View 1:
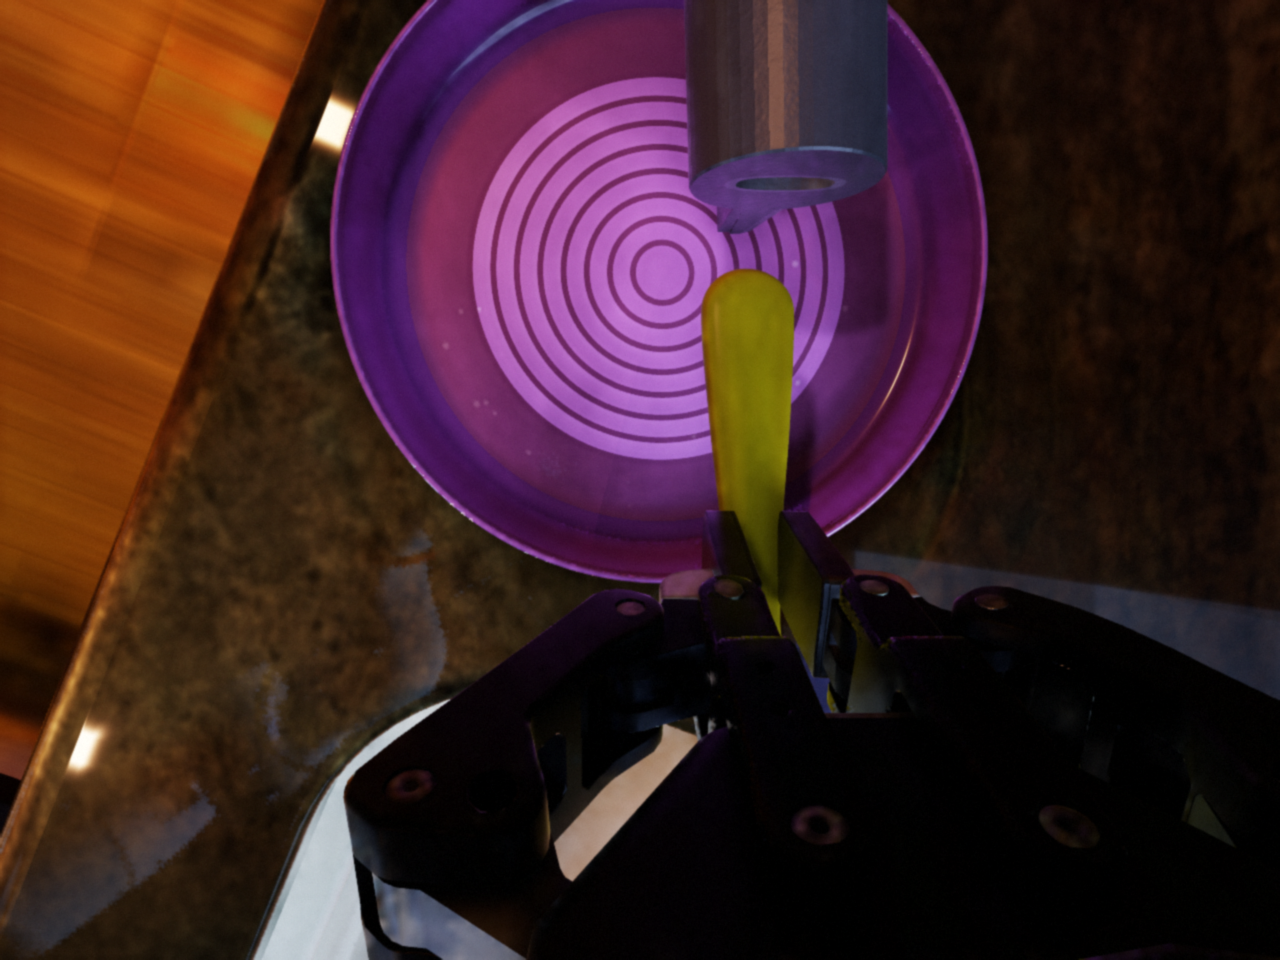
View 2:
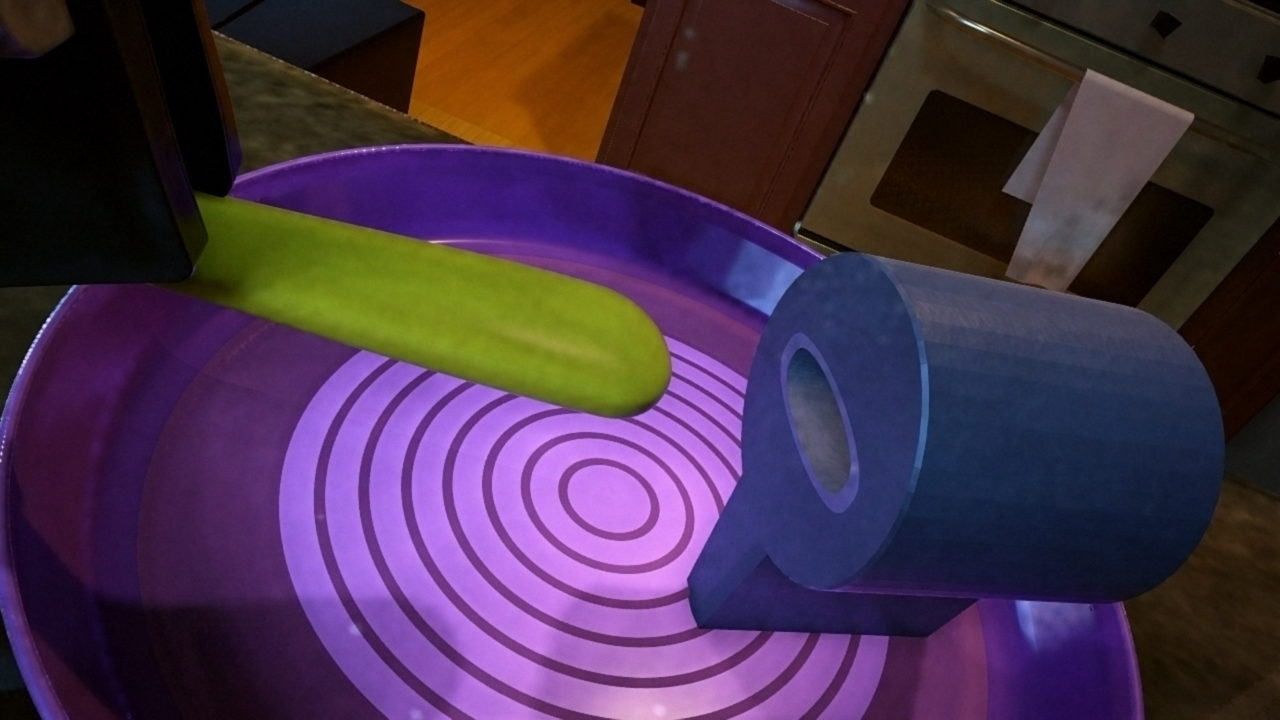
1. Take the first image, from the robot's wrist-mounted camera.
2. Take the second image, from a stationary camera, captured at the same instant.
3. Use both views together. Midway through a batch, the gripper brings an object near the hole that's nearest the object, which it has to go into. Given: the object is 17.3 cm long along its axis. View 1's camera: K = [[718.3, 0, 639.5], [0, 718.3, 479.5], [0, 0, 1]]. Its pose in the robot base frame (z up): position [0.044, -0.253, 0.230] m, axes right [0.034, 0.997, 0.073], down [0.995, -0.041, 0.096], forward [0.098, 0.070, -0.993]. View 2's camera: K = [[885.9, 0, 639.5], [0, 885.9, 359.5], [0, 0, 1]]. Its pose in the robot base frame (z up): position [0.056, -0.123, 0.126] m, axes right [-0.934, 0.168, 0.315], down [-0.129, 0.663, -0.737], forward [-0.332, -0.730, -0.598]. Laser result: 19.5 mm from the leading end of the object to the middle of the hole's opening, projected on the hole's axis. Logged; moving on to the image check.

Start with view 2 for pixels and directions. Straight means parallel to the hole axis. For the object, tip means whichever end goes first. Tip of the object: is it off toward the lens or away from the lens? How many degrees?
Away from the lens, 3°

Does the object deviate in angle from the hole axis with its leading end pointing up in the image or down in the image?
Down

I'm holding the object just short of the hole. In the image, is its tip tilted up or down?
Down

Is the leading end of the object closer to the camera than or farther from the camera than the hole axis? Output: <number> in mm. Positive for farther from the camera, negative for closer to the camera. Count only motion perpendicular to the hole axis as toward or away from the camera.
8.5

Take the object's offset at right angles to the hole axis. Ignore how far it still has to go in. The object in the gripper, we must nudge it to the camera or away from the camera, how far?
To the camera, 8.5 mm.

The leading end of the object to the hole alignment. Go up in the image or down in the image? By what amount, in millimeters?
4.4 mm down

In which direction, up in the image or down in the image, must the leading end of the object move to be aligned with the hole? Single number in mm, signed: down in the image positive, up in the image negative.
4.4

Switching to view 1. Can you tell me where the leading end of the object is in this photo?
(746, 269)

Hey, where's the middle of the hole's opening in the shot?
(785, 184)

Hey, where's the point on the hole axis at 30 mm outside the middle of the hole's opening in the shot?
(787, 310)

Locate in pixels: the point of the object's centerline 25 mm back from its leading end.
(747, 370)

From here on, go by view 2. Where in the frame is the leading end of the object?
(668, 365)

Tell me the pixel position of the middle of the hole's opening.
(816, 417)

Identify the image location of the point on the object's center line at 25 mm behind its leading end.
(497, 319)

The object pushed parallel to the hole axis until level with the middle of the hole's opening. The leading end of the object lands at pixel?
(790, 382)

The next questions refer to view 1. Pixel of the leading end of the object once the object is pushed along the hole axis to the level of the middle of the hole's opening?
(745, 187)
